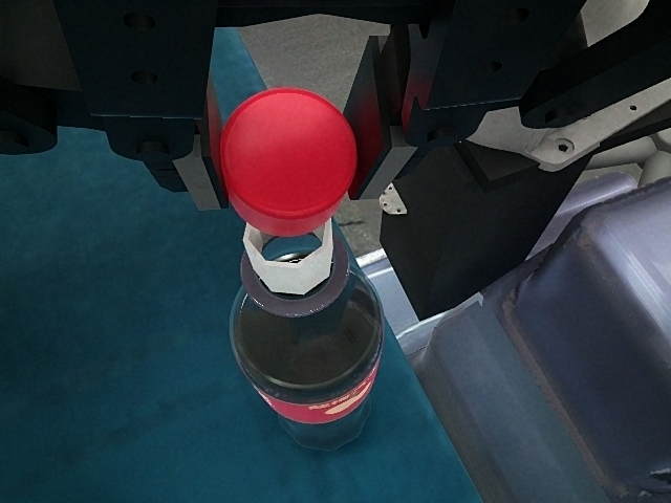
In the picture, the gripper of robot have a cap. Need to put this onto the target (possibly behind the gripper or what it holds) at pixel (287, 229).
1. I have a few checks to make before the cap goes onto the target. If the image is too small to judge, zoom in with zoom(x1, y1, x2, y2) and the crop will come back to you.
zoom(130, 40, 400, 310)
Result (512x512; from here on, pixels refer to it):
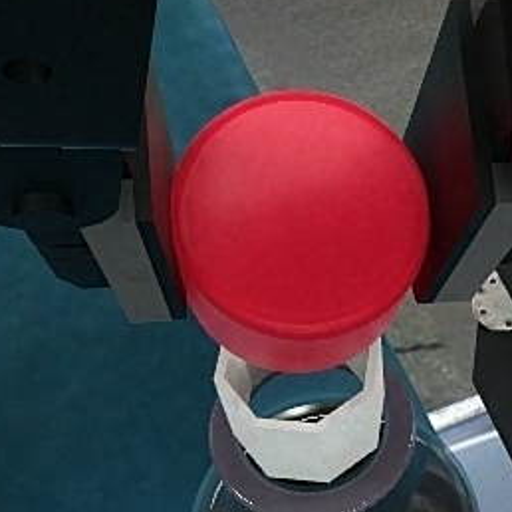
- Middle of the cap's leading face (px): (295, 262)
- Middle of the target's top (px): (298, 358)
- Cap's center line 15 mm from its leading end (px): (300, 223)
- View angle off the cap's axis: 18°
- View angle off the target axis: 31°
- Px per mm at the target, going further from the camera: 5.9
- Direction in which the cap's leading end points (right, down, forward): [-0.14, 0.17, 0.98]
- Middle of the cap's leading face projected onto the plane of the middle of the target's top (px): (307, 325)
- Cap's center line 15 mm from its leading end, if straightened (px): (281, 188)
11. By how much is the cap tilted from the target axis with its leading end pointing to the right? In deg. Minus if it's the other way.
-5
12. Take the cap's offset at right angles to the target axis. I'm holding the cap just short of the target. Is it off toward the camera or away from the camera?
It's off away from the camera.
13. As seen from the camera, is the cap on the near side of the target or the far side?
far
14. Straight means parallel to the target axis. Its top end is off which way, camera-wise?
Toward the camera.
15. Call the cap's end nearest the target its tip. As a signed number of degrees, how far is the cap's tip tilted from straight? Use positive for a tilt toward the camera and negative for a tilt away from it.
-20°
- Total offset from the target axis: 6 mm
